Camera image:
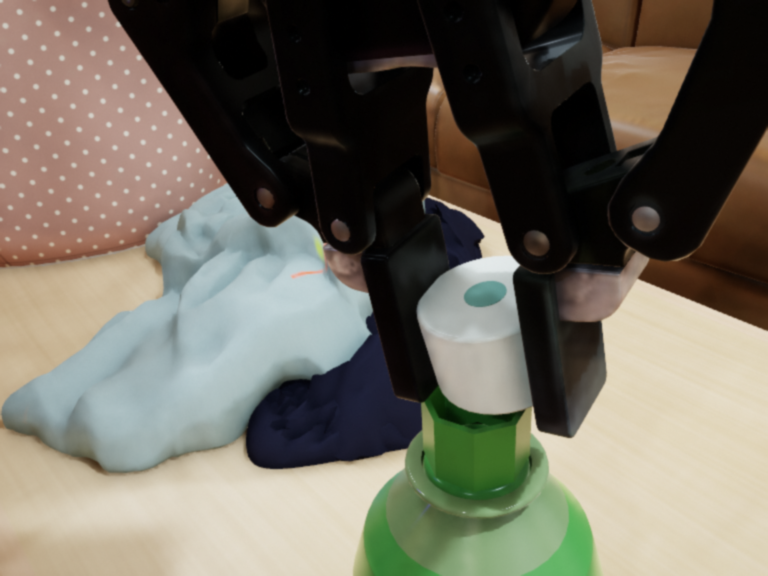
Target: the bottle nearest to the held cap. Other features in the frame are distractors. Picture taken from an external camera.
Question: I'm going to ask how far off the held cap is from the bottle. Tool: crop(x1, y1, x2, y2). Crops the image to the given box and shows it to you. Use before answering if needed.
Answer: crop(370, 240, 660, 530)
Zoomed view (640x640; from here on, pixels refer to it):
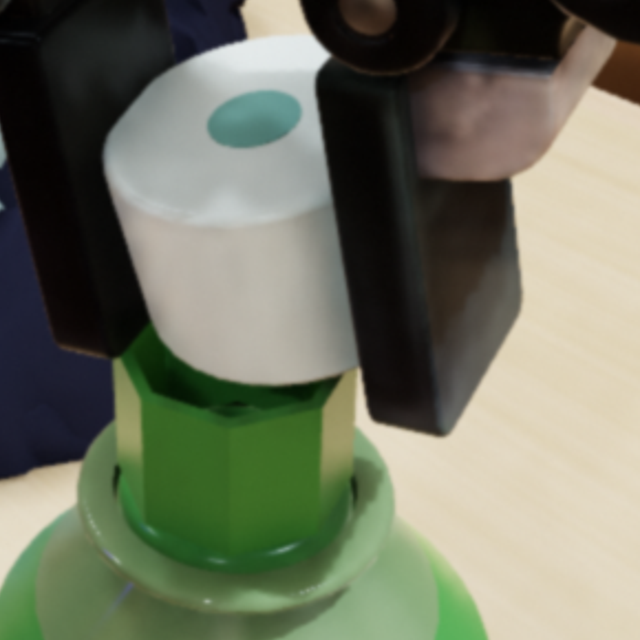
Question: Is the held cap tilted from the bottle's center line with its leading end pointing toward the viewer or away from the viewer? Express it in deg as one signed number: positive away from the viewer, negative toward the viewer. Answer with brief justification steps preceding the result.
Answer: If it were straight, the held cap would be seen about 53° from end-on
It's seen about 50° from end-on
Its rear end leans 53 - 50 = 3° toward the viewer, so its leading end points away from the viewer
Answer: 3
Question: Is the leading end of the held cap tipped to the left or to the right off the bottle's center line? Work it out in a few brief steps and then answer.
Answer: Leading end at [296, 283]
20 mm back along its center line: [255, 123]
If it were straight, that would be at [300, 113]
The difference has a component of 44.6 px to the left
At about 10.72 px/mm, that's 44.6 / 10.72 = 4.2 mm
Its rear end leans asin(4.2 / 20) = 12° that way, so its leading end points to the right
Answer: right
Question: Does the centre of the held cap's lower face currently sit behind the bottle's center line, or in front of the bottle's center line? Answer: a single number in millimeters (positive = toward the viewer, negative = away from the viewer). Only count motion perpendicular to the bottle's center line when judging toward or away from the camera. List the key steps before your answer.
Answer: Leading end at [296, 283], bottle at [233, 346]
Gap along the axis ≈ 5.9 mm
Pushed straight on, it lands at [295, 329]
Its miss has a component of 18.2 px away from the viewer
Scale that way ≈ 6.18 px/mm
Offset = 18.2 / 6.18 = 2.9 mm
Answer: -2.9
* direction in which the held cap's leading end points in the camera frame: [0.28, 0.81, 0.52]
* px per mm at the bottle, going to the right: 9.9
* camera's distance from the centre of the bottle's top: 16.8 cm
